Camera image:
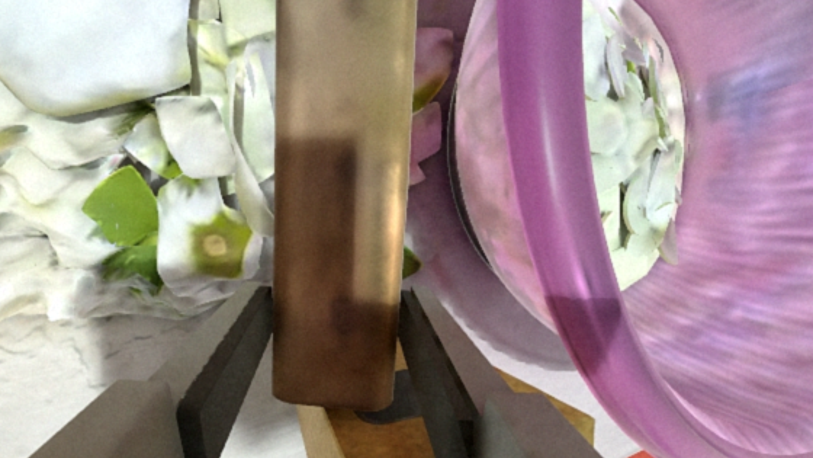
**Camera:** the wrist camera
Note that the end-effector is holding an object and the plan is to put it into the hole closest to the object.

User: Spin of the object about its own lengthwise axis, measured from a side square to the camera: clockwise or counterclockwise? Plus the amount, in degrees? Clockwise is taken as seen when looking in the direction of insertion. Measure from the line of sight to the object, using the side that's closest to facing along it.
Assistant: 7 degrees clockwise
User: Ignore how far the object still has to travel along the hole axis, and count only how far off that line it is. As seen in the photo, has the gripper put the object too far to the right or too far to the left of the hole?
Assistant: It has put it too far to the left.
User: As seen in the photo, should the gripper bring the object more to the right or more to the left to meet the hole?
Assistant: It should bring it more to the right.
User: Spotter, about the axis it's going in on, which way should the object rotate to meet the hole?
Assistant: Counterclockwise
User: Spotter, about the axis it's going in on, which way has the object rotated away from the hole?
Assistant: Clockwise
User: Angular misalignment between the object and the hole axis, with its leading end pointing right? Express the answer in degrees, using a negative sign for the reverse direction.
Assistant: -7
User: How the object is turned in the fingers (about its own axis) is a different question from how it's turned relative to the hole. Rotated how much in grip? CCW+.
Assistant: -7°
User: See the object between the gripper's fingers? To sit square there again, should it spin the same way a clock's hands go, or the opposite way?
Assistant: It should spin the opposite way to a clock's hands, by 7°.
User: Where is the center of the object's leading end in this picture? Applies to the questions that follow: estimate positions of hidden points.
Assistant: (334, 389)
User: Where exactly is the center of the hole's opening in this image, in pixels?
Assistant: (409, 389)
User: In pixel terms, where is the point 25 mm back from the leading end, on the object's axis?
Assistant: (337, 300)
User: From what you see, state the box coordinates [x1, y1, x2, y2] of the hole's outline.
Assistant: [342, 364, 489, 425]
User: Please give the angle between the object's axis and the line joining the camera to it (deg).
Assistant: 63
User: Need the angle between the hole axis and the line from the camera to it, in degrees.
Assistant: 63
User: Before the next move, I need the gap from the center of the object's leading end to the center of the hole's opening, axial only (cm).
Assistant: 0.2
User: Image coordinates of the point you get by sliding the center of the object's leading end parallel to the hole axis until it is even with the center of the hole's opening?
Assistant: (334, 395)
